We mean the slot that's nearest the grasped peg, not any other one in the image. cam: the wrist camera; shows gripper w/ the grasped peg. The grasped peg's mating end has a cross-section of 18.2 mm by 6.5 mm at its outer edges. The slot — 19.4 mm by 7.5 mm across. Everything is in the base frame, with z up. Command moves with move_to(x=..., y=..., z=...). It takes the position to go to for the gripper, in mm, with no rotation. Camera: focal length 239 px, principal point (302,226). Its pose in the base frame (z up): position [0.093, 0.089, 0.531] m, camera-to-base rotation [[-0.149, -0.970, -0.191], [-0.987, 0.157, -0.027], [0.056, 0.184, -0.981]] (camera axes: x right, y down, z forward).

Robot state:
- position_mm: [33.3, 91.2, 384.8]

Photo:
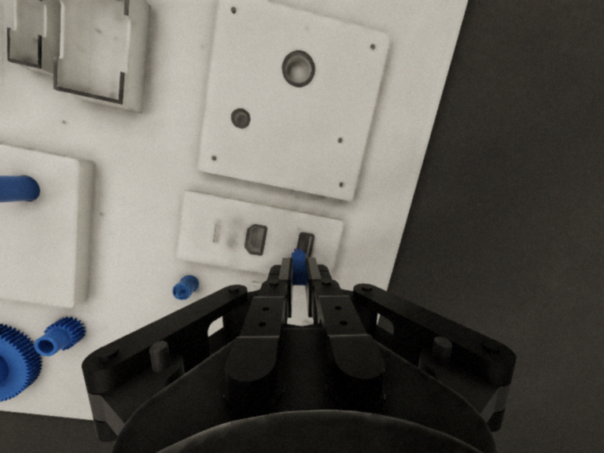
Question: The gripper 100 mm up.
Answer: move_to(x=33.3, y=91.2, z=484.8)
